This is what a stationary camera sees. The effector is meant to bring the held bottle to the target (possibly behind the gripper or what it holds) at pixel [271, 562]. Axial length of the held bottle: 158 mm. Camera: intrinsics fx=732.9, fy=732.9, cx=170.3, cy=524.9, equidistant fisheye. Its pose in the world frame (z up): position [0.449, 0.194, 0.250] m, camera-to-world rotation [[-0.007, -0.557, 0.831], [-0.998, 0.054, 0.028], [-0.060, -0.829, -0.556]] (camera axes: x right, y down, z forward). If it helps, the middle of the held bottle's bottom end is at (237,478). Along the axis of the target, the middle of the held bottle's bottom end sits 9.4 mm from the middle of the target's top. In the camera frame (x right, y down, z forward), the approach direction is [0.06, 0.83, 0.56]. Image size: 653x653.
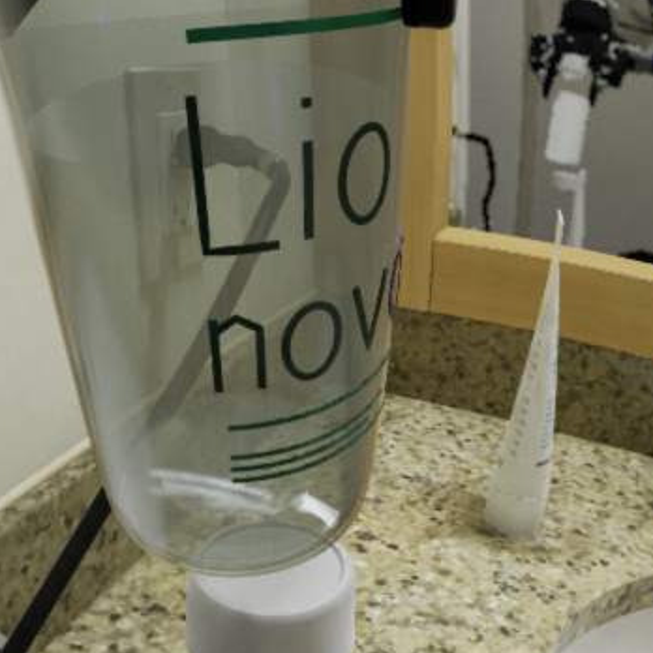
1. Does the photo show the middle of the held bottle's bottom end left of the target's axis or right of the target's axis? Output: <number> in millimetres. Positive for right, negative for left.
-7.0
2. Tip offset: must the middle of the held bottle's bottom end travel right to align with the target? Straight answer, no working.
Yes
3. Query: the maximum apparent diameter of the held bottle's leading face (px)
254 px
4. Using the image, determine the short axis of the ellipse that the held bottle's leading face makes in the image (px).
183 px
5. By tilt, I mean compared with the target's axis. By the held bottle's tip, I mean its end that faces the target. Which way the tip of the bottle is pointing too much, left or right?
It points too much to the right.
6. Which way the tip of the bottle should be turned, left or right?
It should be turned to the left.
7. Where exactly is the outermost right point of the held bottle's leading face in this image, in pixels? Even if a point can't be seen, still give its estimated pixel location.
(365,476)
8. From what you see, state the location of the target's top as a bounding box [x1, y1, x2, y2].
[188, 517, 353, 617]
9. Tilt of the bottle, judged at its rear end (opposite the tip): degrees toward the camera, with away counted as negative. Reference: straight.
15°
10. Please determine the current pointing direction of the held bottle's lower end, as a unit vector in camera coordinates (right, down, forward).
[0.11, 0.66, 0.75]
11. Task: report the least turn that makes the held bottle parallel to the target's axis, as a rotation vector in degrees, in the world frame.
[3, 15, 0]
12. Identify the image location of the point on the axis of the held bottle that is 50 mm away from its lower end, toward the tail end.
(222,270)
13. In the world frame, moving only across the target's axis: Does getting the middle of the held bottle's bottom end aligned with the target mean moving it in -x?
Yes
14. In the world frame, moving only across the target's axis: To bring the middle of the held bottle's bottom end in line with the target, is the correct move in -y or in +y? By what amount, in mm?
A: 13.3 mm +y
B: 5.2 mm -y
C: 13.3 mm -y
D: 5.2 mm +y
B
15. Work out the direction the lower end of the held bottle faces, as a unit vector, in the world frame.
[0.25, -0.05, -0.97]
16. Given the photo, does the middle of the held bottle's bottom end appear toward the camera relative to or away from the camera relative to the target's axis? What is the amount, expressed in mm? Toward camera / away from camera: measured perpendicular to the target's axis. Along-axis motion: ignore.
Away, 17.2 mm
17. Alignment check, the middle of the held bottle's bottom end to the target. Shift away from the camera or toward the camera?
Toward
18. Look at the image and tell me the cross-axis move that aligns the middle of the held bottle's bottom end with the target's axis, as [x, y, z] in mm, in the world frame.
[-17.8, -5.2, 0.0]
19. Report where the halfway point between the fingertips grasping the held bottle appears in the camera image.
(211,16)
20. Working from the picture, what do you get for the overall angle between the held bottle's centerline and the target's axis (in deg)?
15°
